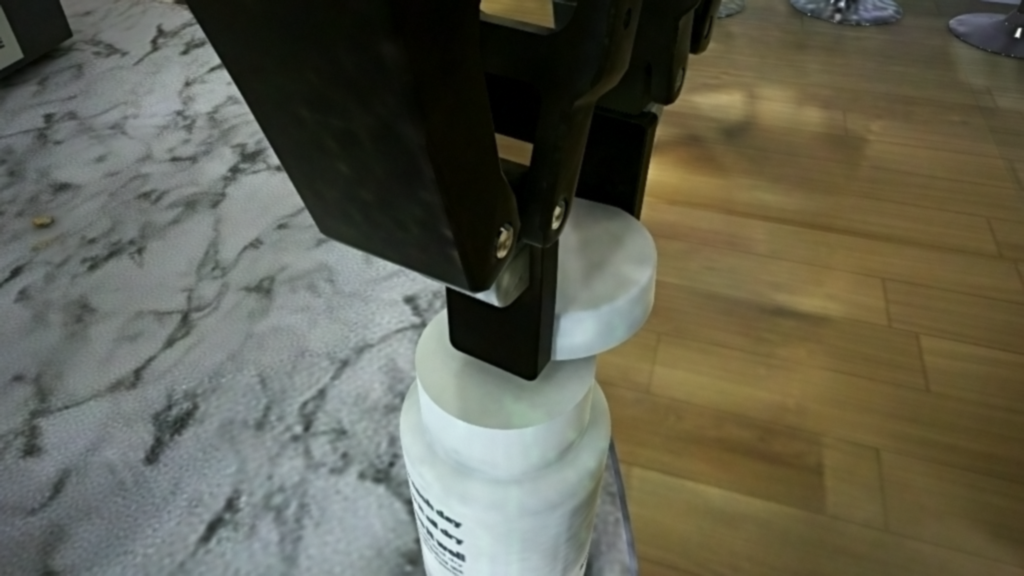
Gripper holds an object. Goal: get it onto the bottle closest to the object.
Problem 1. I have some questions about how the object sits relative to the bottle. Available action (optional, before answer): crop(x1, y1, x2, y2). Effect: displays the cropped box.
crop(350, 50, 870, 570)
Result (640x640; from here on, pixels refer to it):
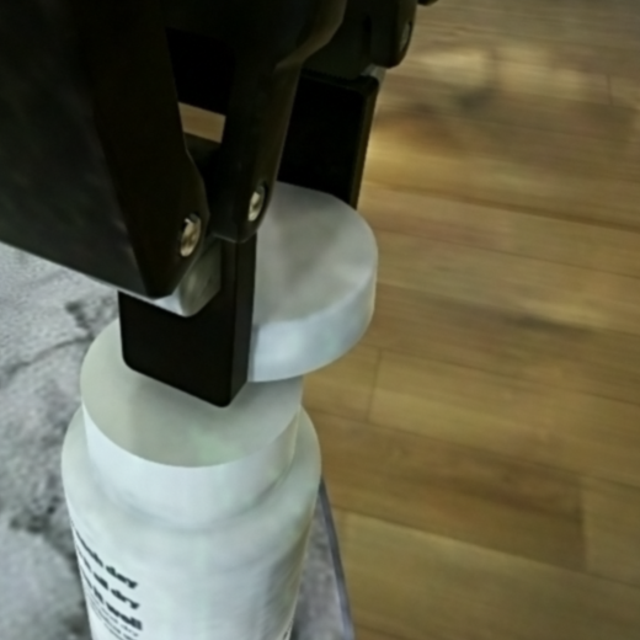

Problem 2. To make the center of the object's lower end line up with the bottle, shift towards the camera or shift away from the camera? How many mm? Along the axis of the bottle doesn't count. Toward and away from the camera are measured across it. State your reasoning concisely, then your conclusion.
Lower end at [252, 296], bottle at [192, 373]
Gap along the axis ≈ 2.6 mm
Pushed straight on, it lands at [251, 306]
Its miss has a component of 69.6 px away from the camera
Scale that way ≈ 3.78 px/mm
Offset = 69.6 / 3.78 = 18.4 mm
So: 18.4 mm towards

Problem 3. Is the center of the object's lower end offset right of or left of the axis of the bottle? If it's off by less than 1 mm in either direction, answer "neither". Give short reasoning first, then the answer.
Lower end at [252, 296], bottle at [192, 373]
Gap along the axis ≈ 2.6 mm
Pushed straight on, it lands at [251, 306]
Its miss has a component of 56.4 px right
Scale that way ≈ 5.26 px/mm
Offset = 56.4 / 5.26 = 10.7 mm
So: Right

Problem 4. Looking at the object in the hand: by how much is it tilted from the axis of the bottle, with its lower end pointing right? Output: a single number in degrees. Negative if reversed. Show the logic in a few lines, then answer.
Lower end at [252, 296]
10 mm back along its center line: [251, 256]
If it were straight, that would be at [255, 257]
The difference has a component of 3.9 px left
At about 5.33 px/mm, that's 3.9 / 5.33 = 0.7 mm
Its top leans asin(0.7 / 10) = 4° that way, so its lower end points right
So: 4

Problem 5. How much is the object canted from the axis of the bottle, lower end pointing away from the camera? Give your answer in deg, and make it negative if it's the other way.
-2

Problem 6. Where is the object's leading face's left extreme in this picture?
[133, 298]

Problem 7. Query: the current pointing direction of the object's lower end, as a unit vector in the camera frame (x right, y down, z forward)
[0.06, 0.76, 0.64]

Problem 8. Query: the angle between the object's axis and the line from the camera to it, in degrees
50
